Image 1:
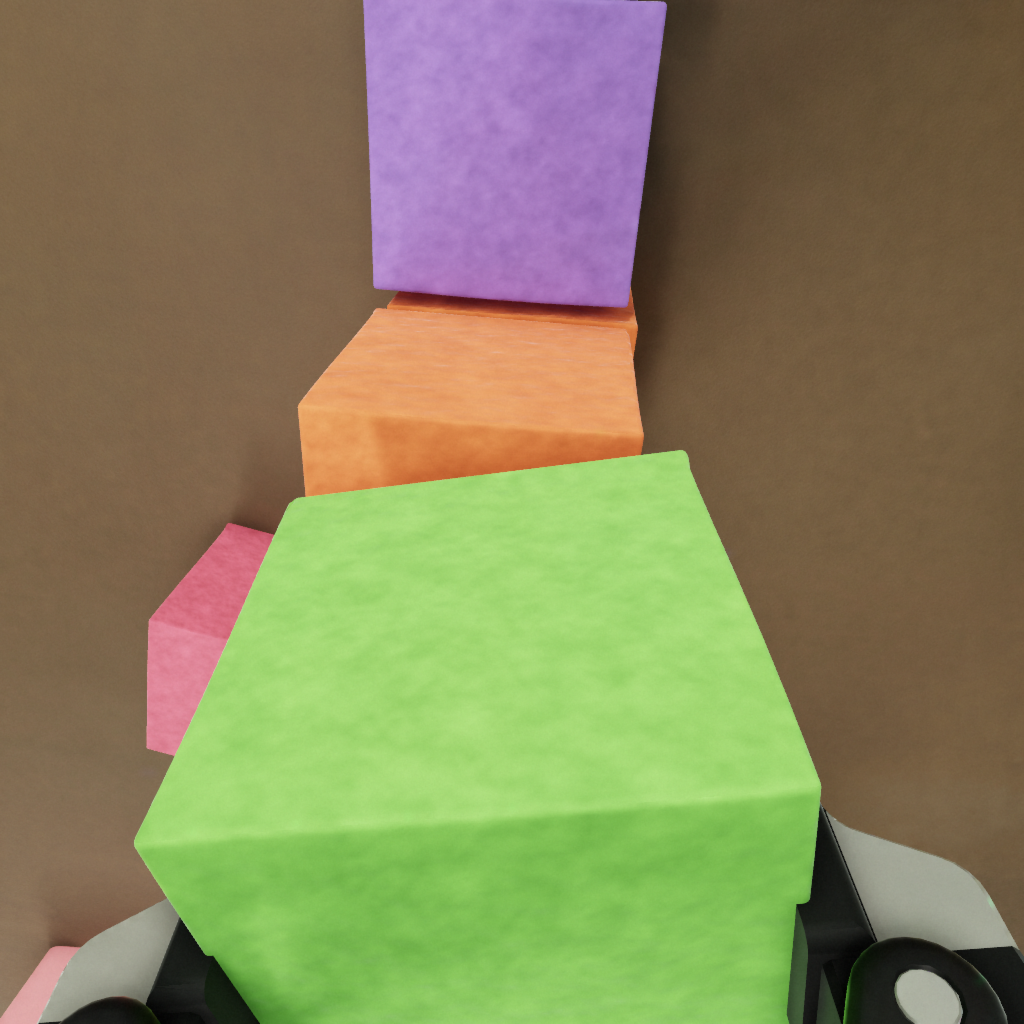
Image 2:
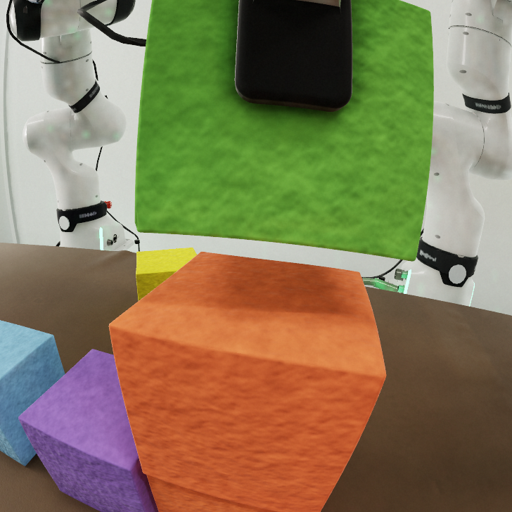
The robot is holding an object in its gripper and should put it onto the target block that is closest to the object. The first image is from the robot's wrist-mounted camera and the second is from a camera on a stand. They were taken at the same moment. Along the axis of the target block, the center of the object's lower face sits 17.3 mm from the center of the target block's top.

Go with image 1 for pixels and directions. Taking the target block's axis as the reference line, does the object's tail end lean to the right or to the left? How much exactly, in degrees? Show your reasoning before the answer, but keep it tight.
Leading end at (513, 624)
50 mm back along its center line: (512, 893)
If it were straight, that would be at (484, 884)
The difference has a component of 29.6 px to the right
At about 8.29 px/mm, that's 29.6 / 8.29 = 3.6 mm
Its tail end leans asin(3.6 / 50) = 4° that way, so its leading end points to the left
Final answer: 4 deg right

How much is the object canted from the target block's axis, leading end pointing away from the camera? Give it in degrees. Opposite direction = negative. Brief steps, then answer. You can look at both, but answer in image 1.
If it were straight, the object would be seen about 38° from end-on
It's seen about 40° from end-on
Its tail end leans 40 - 38 = 2° further from the camera, so its leading end points nearer to the camera
Final answer: -2

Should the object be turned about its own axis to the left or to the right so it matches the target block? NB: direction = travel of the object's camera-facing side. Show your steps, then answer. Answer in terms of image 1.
Across its leading end, its midline runs from (343, 642) to (690, 605)
Matched to the target block, that would run from (337, 615) to (687, 632)
So it's rolled about 12° to the left
Final answer: Right
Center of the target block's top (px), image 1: (463, 565)
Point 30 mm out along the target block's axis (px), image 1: (440, 669)
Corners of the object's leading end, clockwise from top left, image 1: (293, 496), (686, 447), (694, 728), (383, 758)
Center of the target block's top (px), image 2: (264, 291)
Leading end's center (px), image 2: (273, 223)
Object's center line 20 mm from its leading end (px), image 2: (279, 156)
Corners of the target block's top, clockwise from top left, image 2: (105, 325), (200, 250), (362, 271), (392, 376)
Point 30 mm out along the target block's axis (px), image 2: (271, 183)
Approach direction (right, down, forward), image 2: [-0.02, 0.89, 0.45]
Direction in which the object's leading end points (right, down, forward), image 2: [-0.07, 0.92, 0.40]
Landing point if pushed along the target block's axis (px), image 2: (269, 277)
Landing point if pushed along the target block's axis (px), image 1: (520, 568)

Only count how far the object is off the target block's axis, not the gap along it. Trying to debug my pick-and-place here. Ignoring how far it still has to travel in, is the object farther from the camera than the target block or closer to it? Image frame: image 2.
Farther

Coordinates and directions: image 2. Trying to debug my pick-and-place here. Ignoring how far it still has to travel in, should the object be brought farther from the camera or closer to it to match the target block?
Closer
